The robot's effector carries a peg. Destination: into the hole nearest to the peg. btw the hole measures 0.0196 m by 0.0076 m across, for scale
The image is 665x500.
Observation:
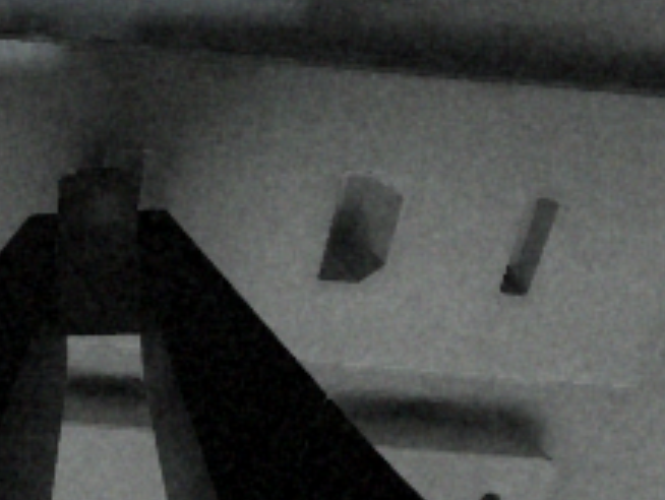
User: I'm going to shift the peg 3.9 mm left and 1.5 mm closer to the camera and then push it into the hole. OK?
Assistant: Not yet. That move goes the wrong way. Tilt the peg's tail end 3 degrees right and 6 degrees farther from the camera, pivoting on its leading end. Turn it 9 degrees clockwise, as seen from its tail end. Move the peg 3.9 mm right and 1.5 mm closer to the camera. Then slide it straight in.
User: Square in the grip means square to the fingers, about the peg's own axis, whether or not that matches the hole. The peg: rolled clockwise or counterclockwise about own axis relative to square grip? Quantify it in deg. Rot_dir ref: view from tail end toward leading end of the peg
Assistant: 0 degrees
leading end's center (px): (101, 225)
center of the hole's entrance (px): (124, 209)
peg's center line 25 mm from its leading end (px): (99, 294)
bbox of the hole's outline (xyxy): [93, 147, 156, 268]
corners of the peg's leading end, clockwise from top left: (75, 169), (120, 166), (126, 280), (83, 282)
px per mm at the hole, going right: 6.5
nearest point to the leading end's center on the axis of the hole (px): (124, 212)
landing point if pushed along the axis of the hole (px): (100, 222)
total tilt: 7 degrees
